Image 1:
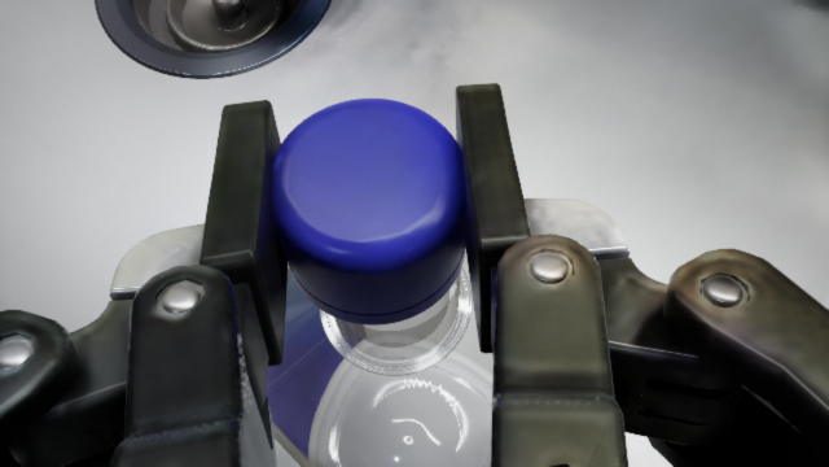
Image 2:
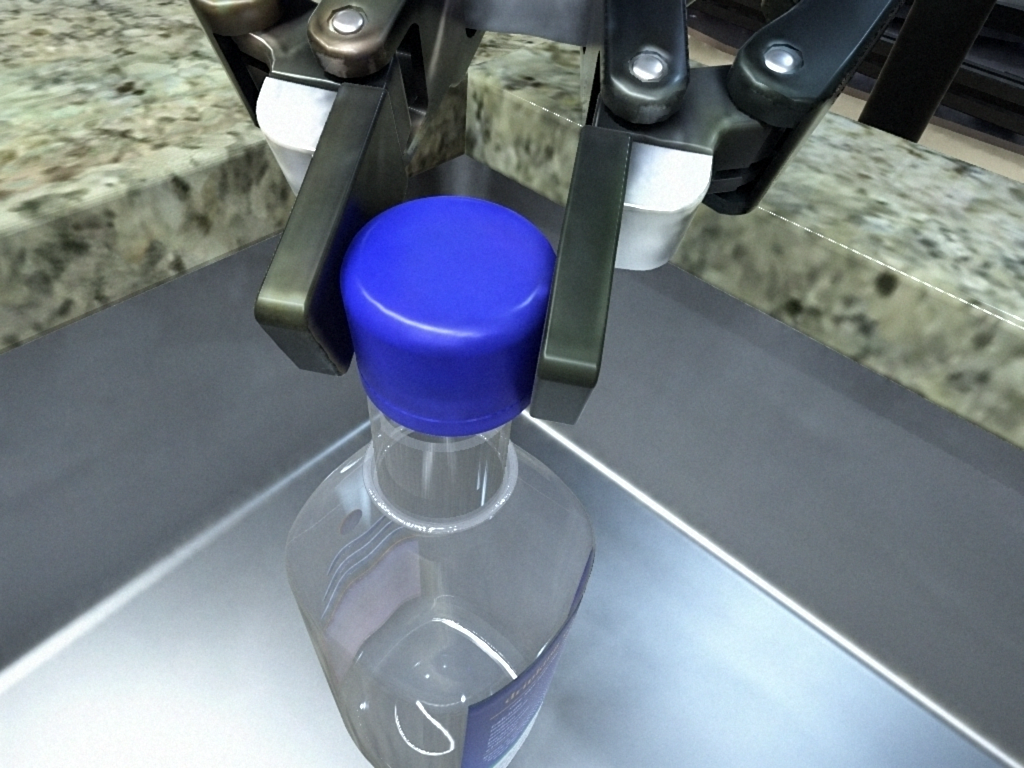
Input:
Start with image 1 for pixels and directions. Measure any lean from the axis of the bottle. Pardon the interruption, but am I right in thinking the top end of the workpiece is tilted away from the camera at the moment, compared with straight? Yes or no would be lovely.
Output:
Yes

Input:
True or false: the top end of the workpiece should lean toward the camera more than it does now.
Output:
True

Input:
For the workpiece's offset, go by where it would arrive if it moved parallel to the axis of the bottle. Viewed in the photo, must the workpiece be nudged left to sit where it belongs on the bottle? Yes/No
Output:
No

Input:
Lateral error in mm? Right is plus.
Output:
-2 mm
